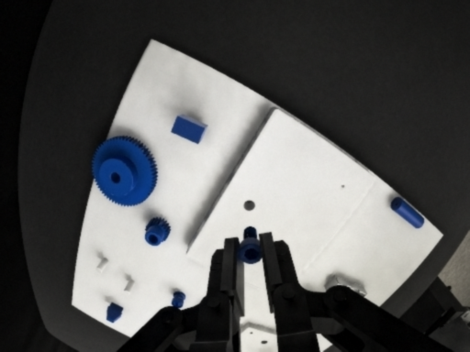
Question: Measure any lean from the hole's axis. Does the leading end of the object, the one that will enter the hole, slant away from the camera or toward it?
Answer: away
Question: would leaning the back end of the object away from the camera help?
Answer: yes
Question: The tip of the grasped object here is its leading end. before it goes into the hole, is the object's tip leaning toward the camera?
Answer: no
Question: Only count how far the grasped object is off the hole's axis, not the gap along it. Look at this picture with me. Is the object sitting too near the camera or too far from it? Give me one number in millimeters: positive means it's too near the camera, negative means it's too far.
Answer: +2 mm
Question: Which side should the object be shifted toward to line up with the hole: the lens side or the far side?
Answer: the far side
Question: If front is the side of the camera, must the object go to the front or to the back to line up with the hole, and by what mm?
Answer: To the back, 2 mm.
